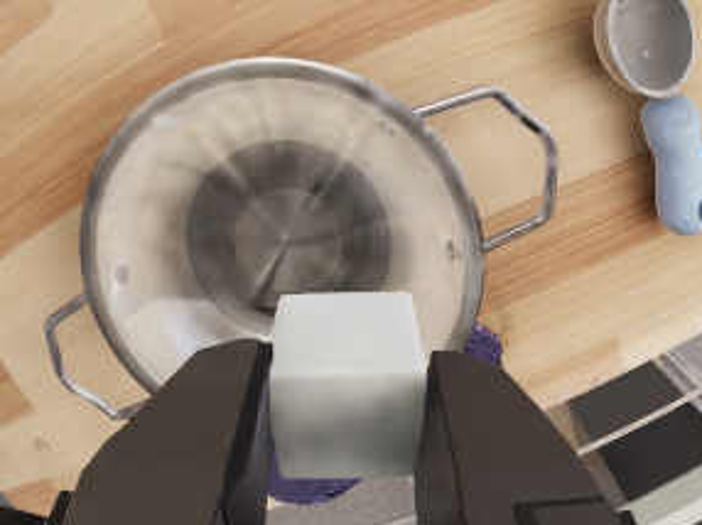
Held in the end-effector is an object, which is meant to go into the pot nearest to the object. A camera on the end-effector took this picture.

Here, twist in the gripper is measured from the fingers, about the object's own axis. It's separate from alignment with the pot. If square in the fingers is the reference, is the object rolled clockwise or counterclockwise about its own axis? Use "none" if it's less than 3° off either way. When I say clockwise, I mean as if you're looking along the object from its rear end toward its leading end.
Counterclockwise
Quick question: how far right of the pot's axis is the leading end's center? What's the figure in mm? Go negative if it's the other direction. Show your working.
Leading end at (346, 344), pot at (269, 277)
Gap along the axis ≈ 19.9 mm
Pushed straight in, it lands at (348, 304)
Its miss has a component of 82.9 px right
Scale that way ≈ 4.38 px/mm
Offset = 82.9 / 4.38 = 18.9 mm
Final answer: 18.9
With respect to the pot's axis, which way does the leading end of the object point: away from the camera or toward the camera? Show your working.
Leading end at (346, 344)
20 mm back along its center line: (347, 415)
If it were straight, that would be at (344, 402)
The difference has a component of 12.7 px away from the camera
At about 5.08 px/mm, that's 12.7 / 5.08 = 2.5 mm
Its rear end leans asin(2.5 / 20) = 7° that way, so its leading end points toward the camera
Final answer: Toward
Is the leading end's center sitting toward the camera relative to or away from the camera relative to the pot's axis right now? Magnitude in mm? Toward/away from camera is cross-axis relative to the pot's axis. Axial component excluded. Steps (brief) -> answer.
Leading end at (346, 344), pot at (269, 277)
Gap along the axis ≈ 19.9 mm
Pushed straight in, it lands at (348, 304)
Its miss has a component of 7.3 px away from the camera
Scale that way ≈ 4.05 px/mm
Offset = 7.3 / 4.05 = 1.8 mm
Final answer: 1.8 mm away
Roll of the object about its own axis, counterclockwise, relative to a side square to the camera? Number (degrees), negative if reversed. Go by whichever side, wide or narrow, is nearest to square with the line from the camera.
2
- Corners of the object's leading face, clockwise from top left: (278, 291), (411, 288), (407, 389), (290, 392)
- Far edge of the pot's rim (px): (241, 432)
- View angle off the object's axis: 36°
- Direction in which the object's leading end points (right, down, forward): [-0.04, -0.47, 0.88]
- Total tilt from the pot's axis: 8°
